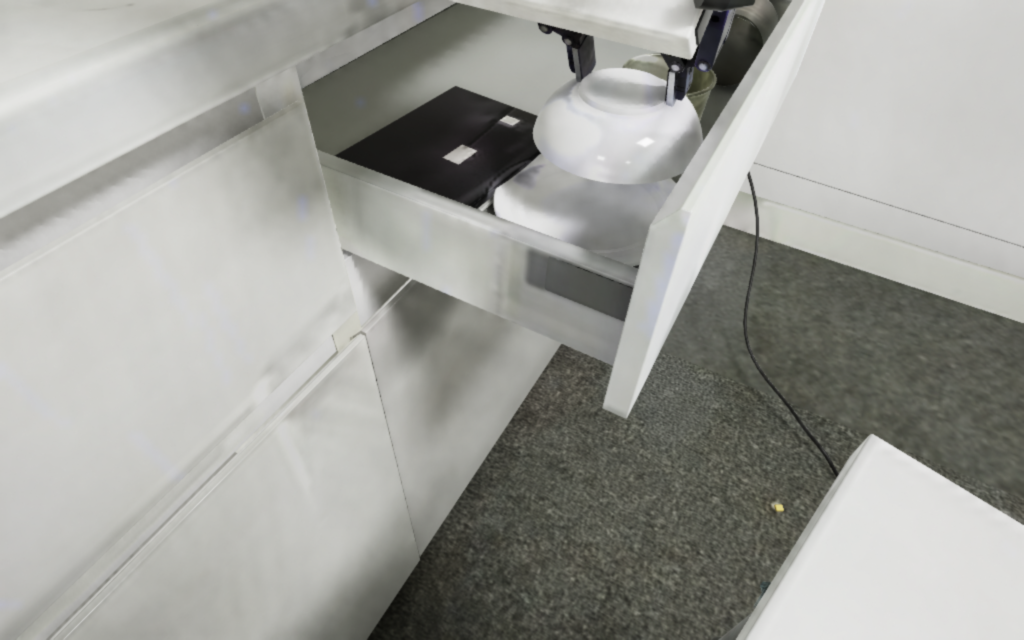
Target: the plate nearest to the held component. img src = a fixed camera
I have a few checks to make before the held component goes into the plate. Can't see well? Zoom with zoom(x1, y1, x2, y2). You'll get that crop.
zoom(450, 0, 830, 380)
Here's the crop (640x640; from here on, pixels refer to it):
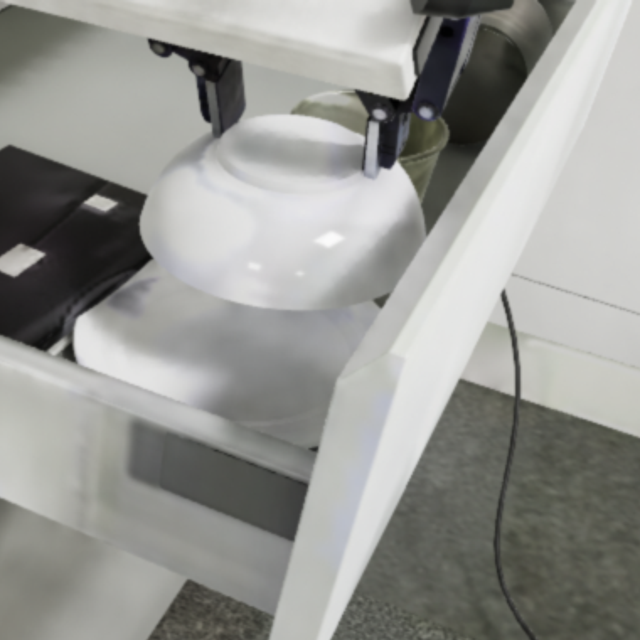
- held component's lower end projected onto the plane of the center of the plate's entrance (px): (265, 320)
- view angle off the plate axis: 55 deg
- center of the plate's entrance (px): (238, 338)
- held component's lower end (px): (281, 228)
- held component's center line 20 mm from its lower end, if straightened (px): (287, 188)
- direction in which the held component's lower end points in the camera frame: [-0.01, 0.67, 0.74]
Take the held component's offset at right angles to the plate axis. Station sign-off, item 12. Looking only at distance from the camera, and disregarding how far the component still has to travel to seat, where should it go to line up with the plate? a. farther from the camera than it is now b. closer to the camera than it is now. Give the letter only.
b
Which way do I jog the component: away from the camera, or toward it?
toward
